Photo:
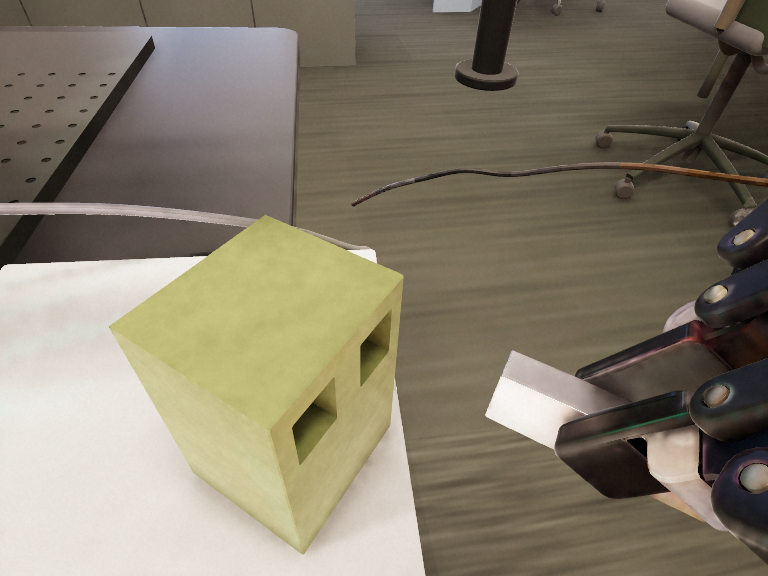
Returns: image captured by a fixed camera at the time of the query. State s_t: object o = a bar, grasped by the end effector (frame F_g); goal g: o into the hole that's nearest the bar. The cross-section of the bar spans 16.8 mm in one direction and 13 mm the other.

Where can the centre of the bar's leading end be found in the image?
[497, 382]

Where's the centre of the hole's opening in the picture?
[375, 348]

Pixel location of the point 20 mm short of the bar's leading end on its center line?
[567, 414]

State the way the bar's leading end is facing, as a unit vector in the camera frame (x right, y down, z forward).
[-0.88, -0.38, 0.30]

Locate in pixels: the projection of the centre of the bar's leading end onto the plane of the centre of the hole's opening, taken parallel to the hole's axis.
[392, 331]

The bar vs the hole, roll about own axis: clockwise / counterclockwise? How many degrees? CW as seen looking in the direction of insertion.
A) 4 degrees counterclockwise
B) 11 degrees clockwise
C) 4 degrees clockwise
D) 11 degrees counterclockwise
B

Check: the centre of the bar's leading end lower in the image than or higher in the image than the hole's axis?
higher

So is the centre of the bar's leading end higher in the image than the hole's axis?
yes

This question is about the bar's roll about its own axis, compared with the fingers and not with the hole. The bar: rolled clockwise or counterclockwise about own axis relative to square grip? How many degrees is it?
clockwise, 11 degrees

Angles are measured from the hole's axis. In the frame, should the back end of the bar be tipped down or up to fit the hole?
down

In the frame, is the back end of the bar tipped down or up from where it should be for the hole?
up

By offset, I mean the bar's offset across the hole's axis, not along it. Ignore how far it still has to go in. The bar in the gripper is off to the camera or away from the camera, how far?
Away from the camera, 7 mm.

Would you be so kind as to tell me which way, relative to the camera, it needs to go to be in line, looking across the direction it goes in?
Toward the camera
